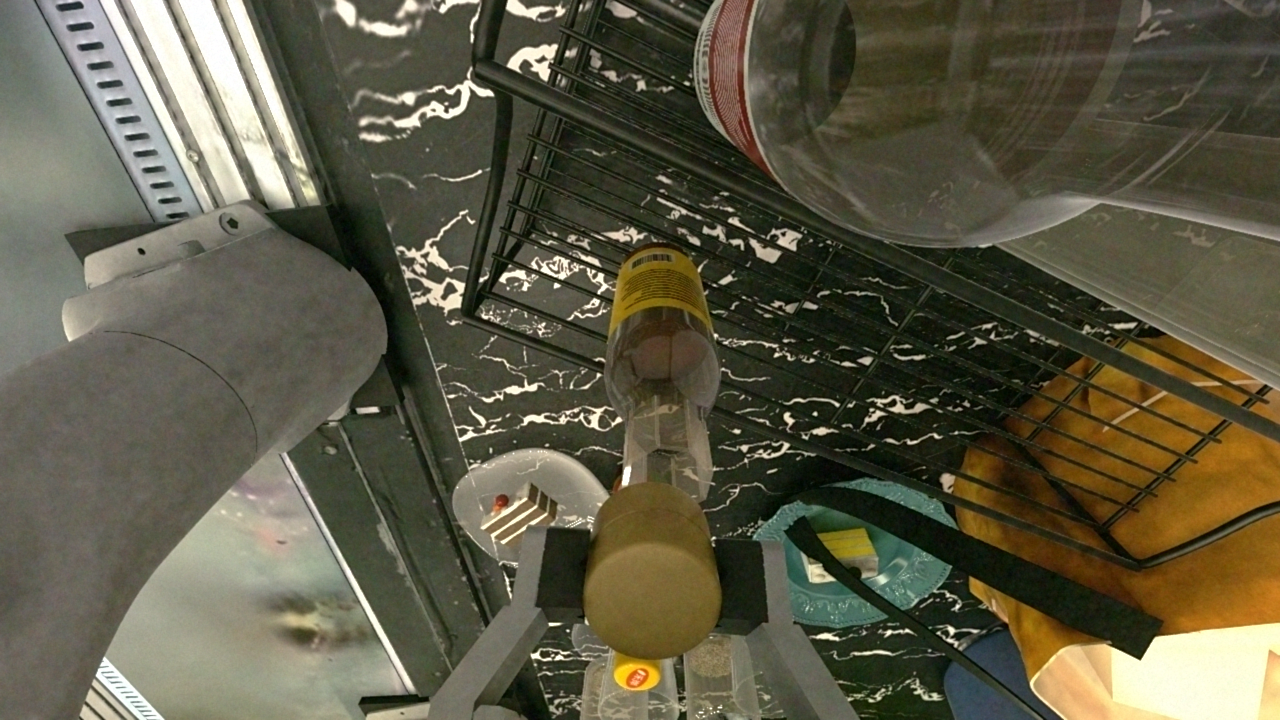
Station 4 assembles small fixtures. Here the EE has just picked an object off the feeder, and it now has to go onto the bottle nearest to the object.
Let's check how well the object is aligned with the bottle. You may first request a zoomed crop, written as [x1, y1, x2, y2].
[470, 410, 780, 720]
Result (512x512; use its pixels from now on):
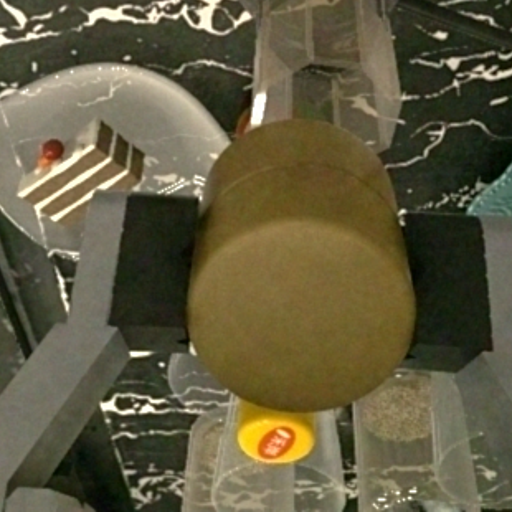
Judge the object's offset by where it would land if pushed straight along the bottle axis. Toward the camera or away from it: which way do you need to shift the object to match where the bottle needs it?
Toward
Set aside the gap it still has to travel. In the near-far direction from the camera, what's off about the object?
It's too far from the camera.
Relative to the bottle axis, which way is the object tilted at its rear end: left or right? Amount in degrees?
1° right
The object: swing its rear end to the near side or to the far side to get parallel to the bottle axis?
far side
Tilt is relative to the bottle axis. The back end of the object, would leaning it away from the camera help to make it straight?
Yes
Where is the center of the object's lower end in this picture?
[297, 203]
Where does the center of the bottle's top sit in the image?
[325, 116]
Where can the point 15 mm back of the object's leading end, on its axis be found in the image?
[299, 265]
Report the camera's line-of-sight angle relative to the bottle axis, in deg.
41
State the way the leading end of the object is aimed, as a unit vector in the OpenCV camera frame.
[0.00, -0.25, 0.97]
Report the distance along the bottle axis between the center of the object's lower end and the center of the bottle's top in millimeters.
8.3 mm
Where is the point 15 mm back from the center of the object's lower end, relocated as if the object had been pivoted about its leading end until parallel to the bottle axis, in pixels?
[297, 286]
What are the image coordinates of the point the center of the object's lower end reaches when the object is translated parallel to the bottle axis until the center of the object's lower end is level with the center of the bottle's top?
[297, 164]
